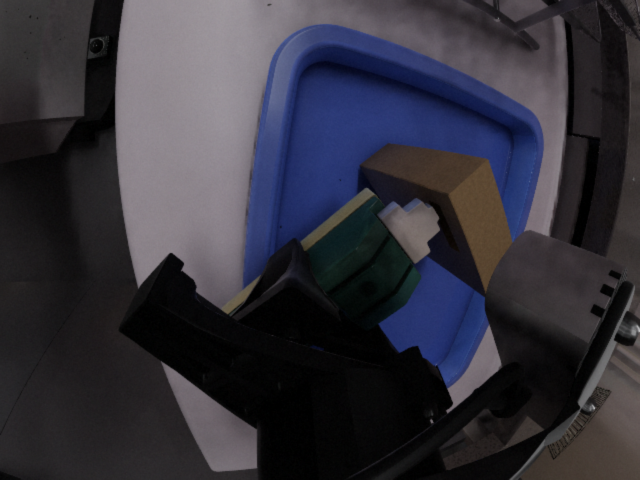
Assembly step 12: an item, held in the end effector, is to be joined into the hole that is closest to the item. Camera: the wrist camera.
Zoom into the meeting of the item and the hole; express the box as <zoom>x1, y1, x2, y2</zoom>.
<zoom>300, 130, 520, 350</zoom>
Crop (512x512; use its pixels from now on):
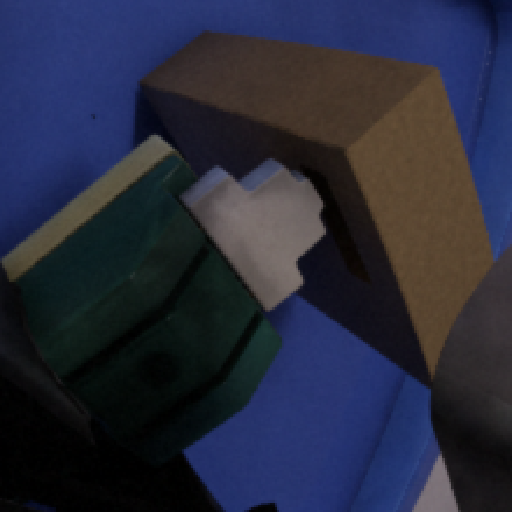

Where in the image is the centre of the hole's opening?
[338, 227]

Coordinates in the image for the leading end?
[309, 186]

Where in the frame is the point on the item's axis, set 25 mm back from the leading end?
[221, 259]

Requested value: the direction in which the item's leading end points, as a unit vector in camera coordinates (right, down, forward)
[0.76, -0.62, -0.17]

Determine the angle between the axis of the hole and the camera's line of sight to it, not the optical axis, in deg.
70

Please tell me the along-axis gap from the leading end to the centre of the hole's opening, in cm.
0.3

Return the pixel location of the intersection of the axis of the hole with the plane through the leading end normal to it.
[329, 234]

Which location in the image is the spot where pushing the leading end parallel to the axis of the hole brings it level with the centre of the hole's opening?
[318, 178]

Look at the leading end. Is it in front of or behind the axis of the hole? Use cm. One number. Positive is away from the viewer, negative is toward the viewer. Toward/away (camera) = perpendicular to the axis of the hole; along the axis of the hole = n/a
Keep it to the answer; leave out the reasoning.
-1.0

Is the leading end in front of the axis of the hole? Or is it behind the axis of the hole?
In front

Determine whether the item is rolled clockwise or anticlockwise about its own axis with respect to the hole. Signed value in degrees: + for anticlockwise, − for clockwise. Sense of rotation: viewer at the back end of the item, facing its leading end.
4

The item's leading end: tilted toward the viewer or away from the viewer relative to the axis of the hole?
Toward

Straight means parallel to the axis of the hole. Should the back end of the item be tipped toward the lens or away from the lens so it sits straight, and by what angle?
Toward the lens, 10°

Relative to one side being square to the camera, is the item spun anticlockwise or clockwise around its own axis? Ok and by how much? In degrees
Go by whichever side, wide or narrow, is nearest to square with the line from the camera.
31 degrees clockwise

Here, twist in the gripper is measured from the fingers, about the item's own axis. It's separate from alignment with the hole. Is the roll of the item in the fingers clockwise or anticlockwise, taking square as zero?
Anticlockwise
